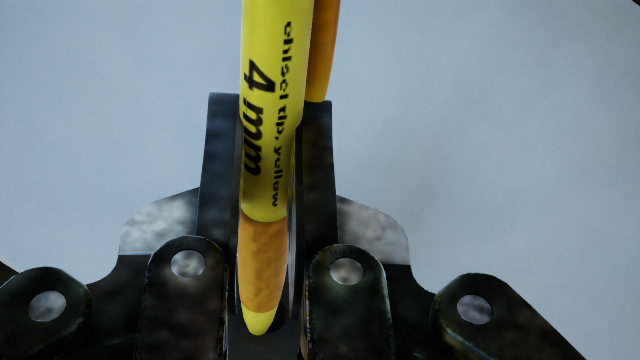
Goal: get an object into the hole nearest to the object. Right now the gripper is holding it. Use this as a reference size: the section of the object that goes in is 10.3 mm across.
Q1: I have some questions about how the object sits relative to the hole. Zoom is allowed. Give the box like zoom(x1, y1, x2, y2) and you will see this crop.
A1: zoom(200, 210, 350, 360)
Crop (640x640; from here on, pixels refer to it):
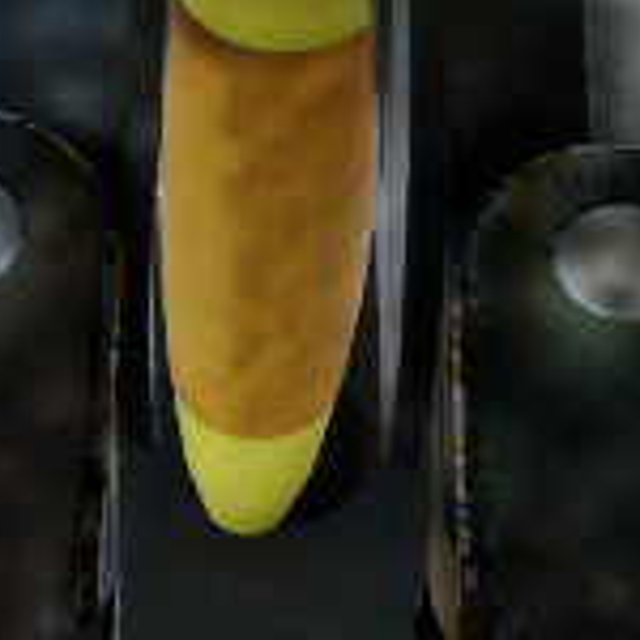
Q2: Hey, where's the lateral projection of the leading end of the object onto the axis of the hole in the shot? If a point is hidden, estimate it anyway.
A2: (284, 438)
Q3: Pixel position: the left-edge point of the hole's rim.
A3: (193, 440)
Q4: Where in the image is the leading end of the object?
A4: (247, 501)
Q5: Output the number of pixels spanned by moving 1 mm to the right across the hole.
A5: 16.2
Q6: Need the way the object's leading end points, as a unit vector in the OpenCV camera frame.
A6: [-0.09, 0.67, 0.74]
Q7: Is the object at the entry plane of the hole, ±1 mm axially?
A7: yes
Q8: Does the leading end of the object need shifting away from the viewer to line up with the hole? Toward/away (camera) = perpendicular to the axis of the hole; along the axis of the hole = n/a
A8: yes
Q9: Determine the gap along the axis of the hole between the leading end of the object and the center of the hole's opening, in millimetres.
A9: 1 mm
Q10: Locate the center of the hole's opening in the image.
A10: (283, 444)
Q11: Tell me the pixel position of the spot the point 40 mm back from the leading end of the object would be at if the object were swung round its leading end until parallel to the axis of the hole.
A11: (268, 100)
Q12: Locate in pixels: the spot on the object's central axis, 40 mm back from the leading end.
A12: (271, 95)
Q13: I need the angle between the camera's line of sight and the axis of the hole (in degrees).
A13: 31°
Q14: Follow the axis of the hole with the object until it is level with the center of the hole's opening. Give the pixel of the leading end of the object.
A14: (247, 507)
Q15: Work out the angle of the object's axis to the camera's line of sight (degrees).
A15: 31°
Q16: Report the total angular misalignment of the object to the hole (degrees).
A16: 1°
